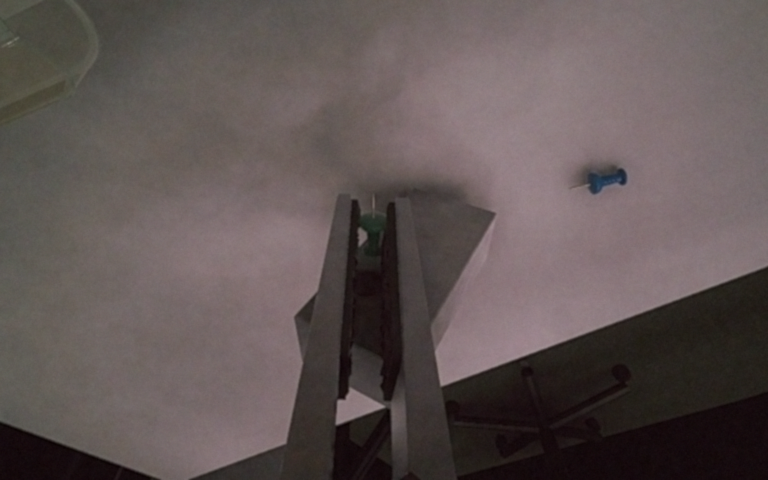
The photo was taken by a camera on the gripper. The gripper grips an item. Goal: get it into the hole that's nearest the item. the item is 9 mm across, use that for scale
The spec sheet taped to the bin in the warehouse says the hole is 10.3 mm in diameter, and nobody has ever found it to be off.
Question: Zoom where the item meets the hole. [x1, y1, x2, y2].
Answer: [280, 150, 450, 320]
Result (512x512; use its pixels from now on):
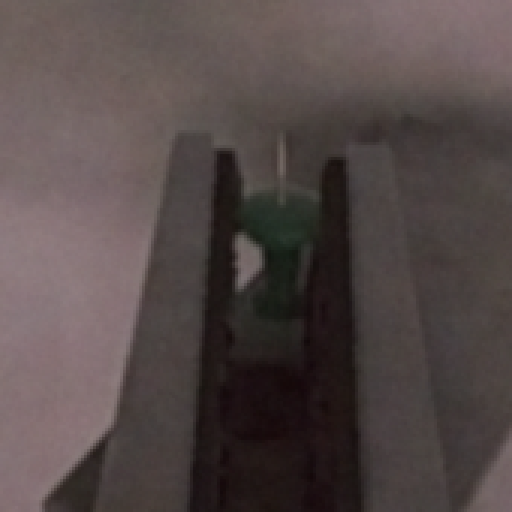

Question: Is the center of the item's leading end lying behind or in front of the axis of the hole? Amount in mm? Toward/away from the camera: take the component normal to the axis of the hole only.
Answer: behind, 9.4 mm

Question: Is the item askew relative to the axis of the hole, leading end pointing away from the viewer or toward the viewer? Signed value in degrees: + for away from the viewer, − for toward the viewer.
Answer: -1.1

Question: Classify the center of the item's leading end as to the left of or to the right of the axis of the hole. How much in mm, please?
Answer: right, 2.2 mm

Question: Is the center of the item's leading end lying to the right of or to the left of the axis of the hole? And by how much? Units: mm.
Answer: right, 2.2 mm
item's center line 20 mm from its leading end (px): (281, 145)
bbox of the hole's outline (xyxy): [210, 362, 310, 434]
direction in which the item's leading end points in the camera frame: [-0.02, 0.78, 0.63]
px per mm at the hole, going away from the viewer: 7.0

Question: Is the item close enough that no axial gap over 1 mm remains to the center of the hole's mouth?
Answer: no
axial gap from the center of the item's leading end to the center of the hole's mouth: 4.7 mm
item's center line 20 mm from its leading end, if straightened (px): (281, 147)
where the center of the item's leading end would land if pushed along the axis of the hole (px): (281, 335)
